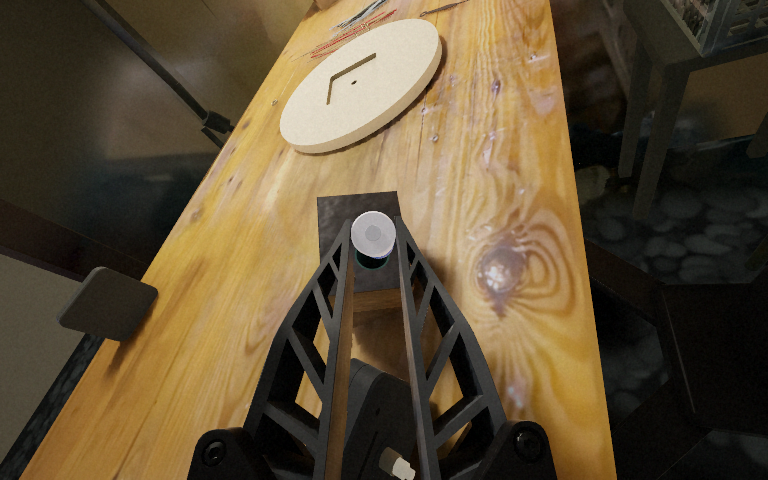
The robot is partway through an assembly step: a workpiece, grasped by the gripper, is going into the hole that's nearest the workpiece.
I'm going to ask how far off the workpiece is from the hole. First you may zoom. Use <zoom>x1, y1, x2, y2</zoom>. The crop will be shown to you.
<zoom>300, 110, 480, 290</zoom>
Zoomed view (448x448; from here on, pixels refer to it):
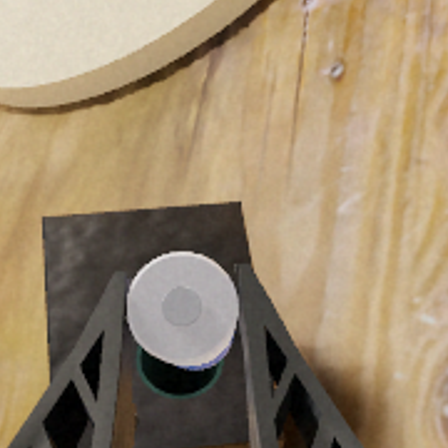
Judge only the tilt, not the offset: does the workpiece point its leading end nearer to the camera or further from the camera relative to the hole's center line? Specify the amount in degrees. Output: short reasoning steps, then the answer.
If it were straight, the workpiece would be seen about 27° from end-on
It's seen about 4° from end-on
Its tail end leans 27 - 4 = 23° nearer to the camera, so its leading end points further from the camera
Answer: further, 23°
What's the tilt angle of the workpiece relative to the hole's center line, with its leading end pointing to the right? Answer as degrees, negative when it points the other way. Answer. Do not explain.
3
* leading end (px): (195, 332)
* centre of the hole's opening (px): (179, 358)
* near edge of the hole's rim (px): (177, 395)
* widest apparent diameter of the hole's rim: 79 px
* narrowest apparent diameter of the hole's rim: 71 px
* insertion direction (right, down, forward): [-0.05, 0.46, 0.89]
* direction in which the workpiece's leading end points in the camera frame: [0.02, 0.08, 1.00]
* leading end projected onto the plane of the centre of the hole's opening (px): (193, 358)
